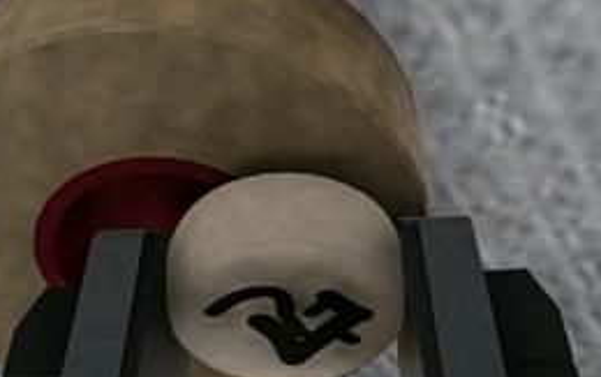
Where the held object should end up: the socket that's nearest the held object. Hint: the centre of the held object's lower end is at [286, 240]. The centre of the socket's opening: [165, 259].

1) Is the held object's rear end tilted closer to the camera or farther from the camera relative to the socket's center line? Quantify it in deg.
farther, 8°

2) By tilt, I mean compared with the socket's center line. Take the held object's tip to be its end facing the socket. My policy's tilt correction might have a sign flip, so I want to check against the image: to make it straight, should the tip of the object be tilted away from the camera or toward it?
The tip should be tilted away from the camera.

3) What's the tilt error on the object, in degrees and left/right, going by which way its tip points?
2° left

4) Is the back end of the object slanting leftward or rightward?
It slants rightward.

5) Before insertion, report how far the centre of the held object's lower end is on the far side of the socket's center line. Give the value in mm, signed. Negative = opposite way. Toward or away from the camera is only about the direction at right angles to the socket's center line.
-9

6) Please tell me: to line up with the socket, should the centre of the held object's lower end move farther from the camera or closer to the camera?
farther

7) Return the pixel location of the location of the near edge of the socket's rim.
[169, 173]

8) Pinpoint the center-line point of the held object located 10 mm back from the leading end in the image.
[285, 318]

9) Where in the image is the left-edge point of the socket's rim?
[52, 248]

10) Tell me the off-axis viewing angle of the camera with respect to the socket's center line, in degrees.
45°

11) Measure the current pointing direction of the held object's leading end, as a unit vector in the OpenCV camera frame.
[0.02, -0.74, 0.67]

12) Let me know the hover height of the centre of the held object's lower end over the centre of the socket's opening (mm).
4 mm

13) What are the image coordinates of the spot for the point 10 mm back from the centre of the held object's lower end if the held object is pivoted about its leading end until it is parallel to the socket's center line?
[284, 310]

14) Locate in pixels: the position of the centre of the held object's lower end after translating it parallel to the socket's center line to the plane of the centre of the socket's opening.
[286, 212]
